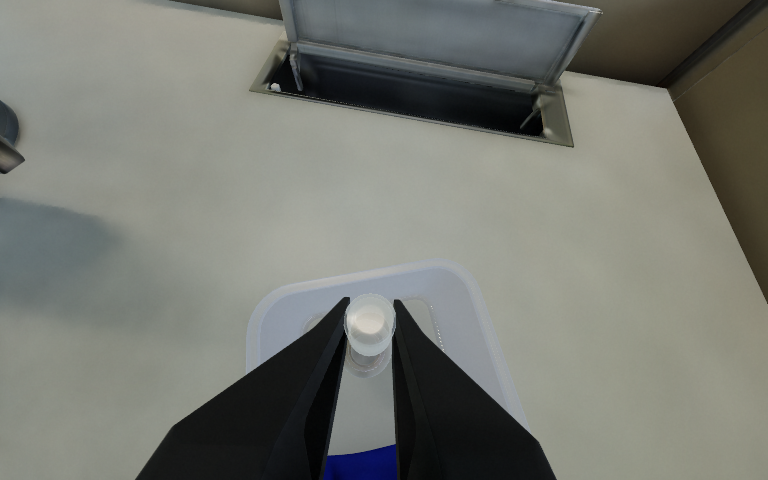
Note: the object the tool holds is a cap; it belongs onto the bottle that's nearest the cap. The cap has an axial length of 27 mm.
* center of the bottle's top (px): (364, 349)
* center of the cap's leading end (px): (370, 332)
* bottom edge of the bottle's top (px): (364, 365)
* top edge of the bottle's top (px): (365, 334)
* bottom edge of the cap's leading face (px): (369, 356)
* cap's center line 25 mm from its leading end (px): (370, 319)
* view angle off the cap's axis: 11 degrees
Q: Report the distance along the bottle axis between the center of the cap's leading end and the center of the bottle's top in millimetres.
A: Can't tell exactly when looking along the axis: probably 0 to 5 mm. A side view would settle it.
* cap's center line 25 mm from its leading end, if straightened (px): (370, 329)
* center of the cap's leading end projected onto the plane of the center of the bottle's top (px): (370, 332)
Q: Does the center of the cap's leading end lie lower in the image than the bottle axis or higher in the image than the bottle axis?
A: higher
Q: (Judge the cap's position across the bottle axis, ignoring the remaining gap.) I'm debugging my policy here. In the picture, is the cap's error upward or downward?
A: Upward
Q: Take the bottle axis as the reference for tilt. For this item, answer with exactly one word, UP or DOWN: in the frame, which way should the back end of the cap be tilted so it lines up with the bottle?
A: DOWN
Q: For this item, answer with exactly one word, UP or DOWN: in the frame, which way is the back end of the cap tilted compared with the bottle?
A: UP
